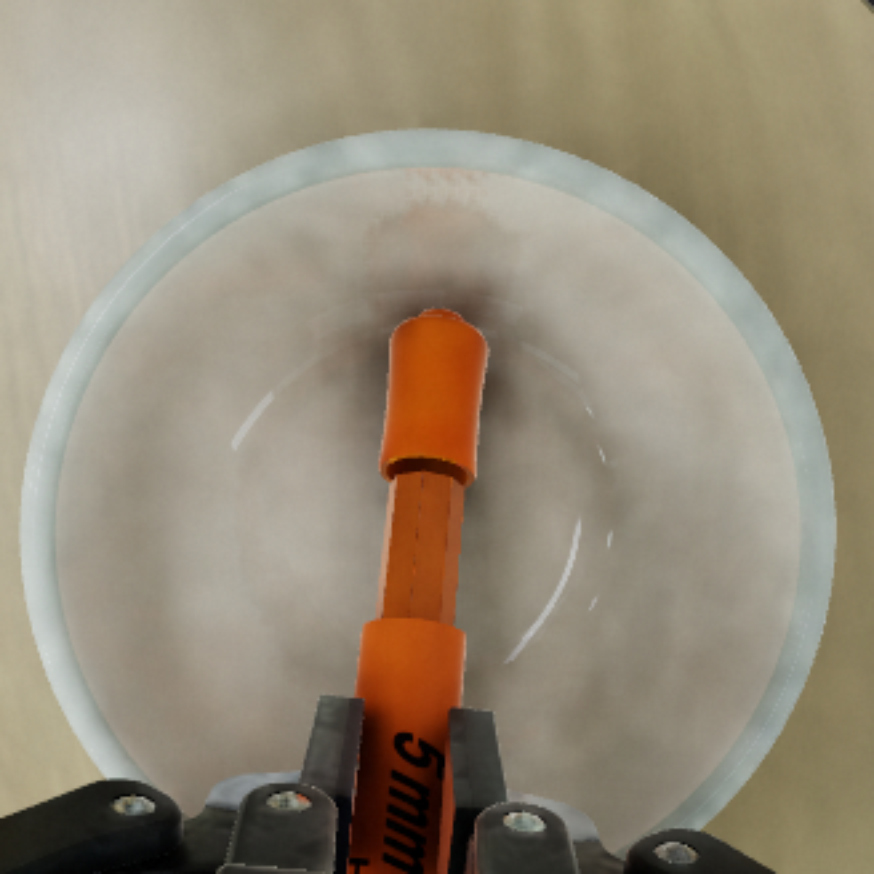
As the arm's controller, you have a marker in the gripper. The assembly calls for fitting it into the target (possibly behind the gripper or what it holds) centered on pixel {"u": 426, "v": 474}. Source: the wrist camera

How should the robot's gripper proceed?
It's lined up and straight, so slide it straight in.
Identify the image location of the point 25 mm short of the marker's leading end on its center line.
(414, 621)
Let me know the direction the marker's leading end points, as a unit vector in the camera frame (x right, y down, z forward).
[0.09, -0.92, 0.39]
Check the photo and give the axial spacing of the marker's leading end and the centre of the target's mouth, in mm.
2.5 mm
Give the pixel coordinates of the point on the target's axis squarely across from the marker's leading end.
(425, 487)
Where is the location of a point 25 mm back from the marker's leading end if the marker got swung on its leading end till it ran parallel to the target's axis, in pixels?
(413, 621)
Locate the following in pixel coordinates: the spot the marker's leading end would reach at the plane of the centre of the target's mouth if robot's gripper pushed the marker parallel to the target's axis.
(428, 474)
